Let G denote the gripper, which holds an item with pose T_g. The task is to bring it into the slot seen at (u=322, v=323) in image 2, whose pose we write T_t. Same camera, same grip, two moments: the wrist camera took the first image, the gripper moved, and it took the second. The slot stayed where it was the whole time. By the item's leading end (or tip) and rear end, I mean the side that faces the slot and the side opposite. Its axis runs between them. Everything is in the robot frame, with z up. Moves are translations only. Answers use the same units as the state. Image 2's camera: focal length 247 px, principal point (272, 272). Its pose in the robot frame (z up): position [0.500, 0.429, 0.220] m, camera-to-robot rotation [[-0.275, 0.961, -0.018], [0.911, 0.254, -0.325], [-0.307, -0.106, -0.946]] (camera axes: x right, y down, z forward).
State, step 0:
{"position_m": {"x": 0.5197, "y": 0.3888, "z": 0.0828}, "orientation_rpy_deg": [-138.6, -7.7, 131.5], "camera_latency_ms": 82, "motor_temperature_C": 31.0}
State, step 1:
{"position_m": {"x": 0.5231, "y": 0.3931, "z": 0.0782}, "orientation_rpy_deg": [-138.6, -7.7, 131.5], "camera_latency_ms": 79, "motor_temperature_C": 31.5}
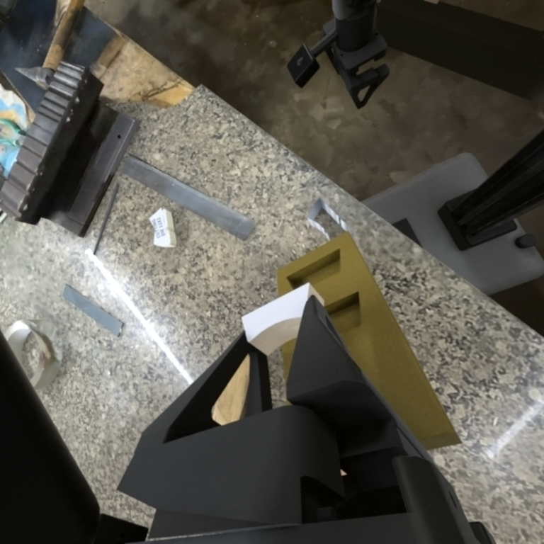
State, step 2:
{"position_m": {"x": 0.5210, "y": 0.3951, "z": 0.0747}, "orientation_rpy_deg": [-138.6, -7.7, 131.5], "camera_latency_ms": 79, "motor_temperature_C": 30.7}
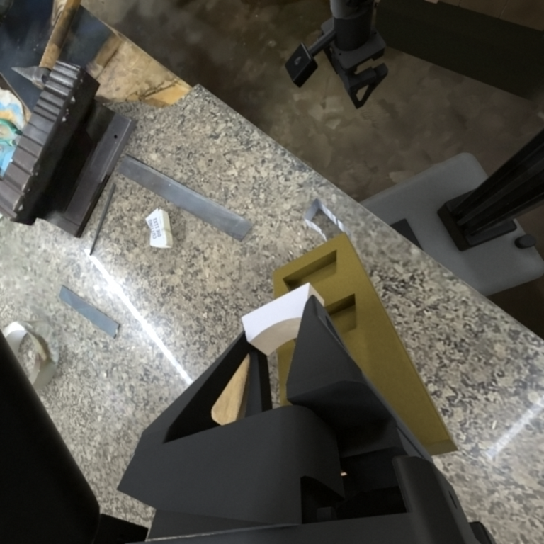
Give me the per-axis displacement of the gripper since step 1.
{"x": -0.0021, "y": 0.0020, "z": -0.0035}
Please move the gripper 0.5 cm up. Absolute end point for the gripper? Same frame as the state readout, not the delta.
{"x": 0.5210, "y": 0.3951, "z": 0.0797}
